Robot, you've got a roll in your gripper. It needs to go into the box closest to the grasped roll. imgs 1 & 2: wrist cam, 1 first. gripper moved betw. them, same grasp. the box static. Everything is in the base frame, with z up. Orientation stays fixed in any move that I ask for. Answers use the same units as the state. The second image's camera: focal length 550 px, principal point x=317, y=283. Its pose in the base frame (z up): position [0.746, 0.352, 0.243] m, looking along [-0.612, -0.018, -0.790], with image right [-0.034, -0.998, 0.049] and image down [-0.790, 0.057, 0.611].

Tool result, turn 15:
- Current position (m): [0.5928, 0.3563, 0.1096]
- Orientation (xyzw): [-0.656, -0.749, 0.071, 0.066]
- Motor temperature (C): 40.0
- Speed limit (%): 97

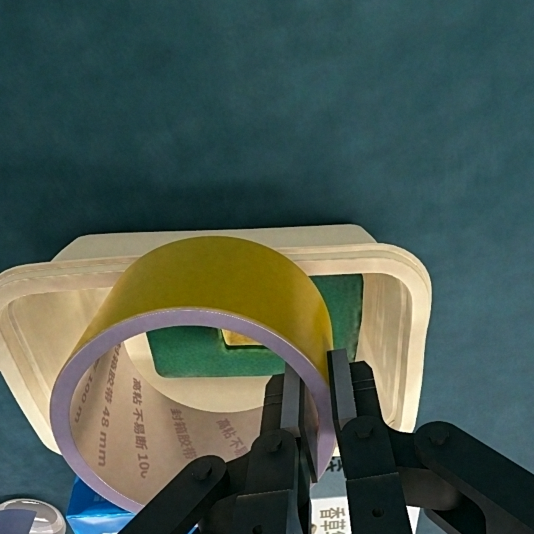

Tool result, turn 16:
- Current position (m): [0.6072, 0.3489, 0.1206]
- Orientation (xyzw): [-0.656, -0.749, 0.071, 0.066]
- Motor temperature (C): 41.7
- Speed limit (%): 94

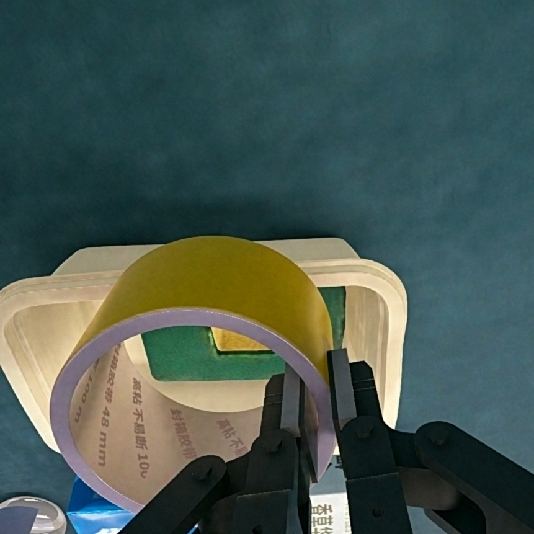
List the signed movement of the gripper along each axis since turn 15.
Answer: [0.0144, -0.0074, 0.0110]
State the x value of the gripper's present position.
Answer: 0.6072 m
